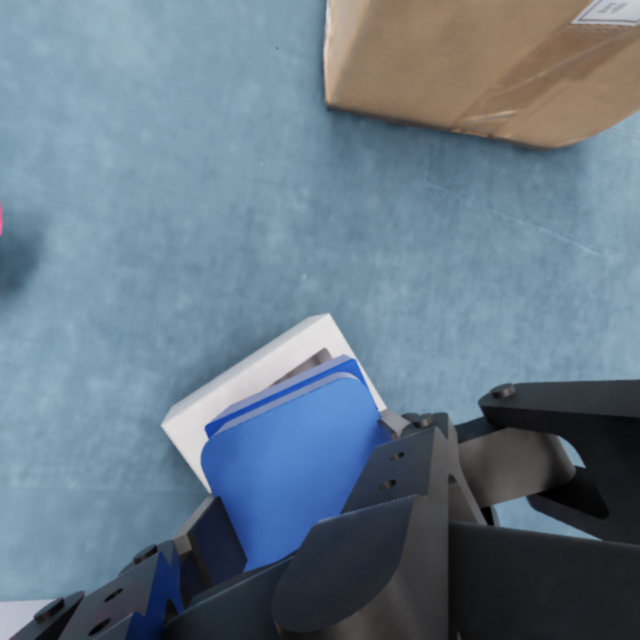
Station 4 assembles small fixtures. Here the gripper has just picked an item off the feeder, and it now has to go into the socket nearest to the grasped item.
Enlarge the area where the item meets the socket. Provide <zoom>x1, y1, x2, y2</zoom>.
<zoom>160, 310, 460, 610</zoom>
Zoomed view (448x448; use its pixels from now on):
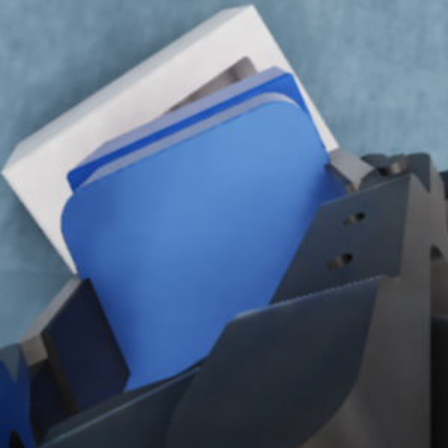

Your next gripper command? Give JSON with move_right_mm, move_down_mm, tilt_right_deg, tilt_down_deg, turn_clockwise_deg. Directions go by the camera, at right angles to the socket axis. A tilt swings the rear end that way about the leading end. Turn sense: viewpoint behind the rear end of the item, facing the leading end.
{"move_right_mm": 1.6, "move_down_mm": 0.4, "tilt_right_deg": 16, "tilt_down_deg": 1, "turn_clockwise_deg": -9}
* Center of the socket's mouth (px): (221, 181)
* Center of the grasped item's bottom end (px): (228, 192)
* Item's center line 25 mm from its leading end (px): (229, 219)
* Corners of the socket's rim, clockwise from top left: (90, 163), (247, 54), (335, 196), (194, 315)
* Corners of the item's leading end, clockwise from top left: (100, 143), (277, 64), (356, 241), (178, 326)
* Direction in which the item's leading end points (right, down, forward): [-0.02, 0.06, 1.00]
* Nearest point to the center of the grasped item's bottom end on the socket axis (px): (233, 193)
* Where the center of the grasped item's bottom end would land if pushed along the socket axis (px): (217, 180)
